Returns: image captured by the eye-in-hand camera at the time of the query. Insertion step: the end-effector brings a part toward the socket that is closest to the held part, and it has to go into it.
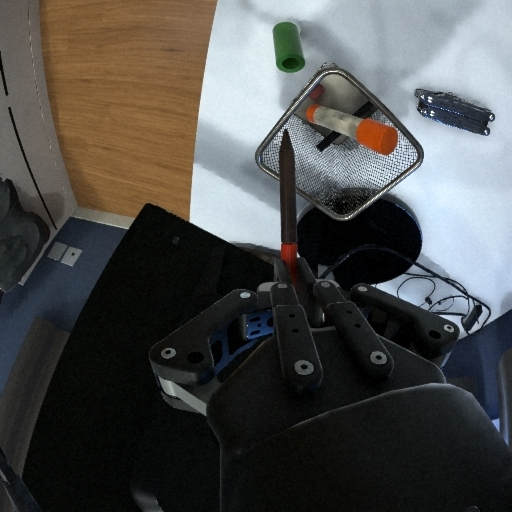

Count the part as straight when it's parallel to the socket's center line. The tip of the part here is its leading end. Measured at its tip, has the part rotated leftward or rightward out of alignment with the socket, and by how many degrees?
Rightward, 2°

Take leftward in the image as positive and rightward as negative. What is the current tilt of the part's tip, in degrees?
-2°

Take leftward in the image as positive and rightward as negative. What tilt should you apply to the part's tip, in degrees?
2°

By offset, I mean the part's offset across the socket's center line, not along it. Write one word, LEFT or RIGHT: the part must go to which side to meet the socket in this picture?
RIGHT

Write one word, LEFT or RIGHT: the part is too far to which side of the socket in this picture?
LEFT

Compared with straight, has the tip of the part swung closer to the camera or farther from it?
closer

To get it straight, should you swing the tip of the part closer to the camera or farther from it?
farther

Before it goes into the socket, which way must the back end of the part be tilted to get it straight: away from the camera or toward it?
The back end must be tilted 12° toward the camera.
